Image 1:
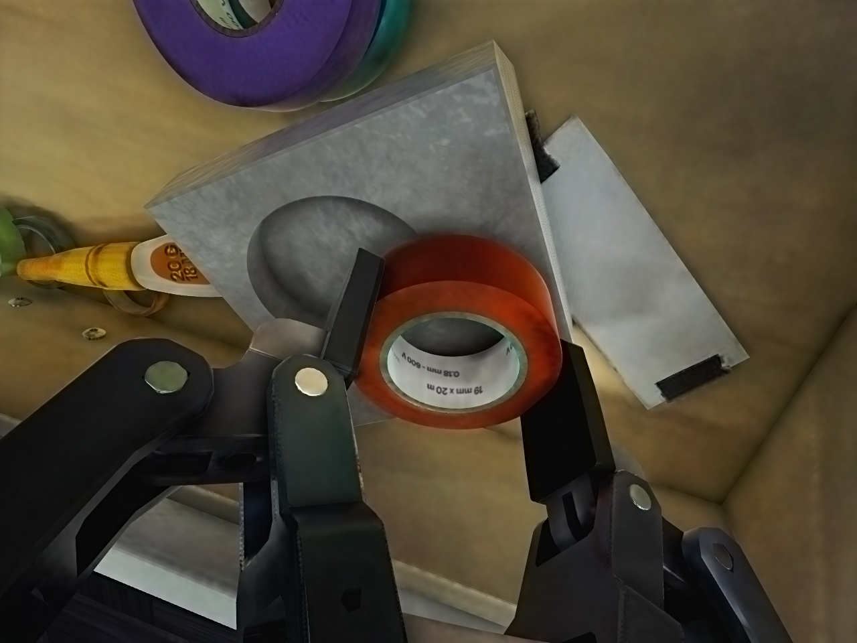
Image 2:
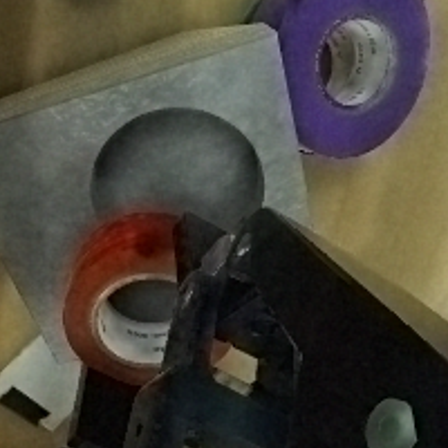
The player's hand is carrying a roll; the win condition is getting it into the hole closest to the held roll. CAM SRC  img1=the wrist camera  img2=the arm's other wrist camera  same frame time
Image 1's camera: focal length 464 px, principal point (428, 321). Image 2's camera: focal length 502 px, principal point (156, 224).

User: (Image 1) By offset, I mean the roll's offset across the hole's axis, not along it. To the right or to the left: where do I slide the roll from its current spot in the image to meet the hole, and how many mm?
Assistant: To the left, 30.1 mm
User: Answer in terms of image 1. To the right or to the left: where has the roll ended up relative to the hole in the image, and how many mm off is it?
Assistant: To the right, 30.1 mm
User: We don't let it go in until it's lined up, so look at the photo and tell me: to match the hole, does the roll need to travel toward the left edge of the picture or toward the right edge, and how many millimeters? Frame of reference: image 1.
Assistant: Toward the left edge, 30.1 mm
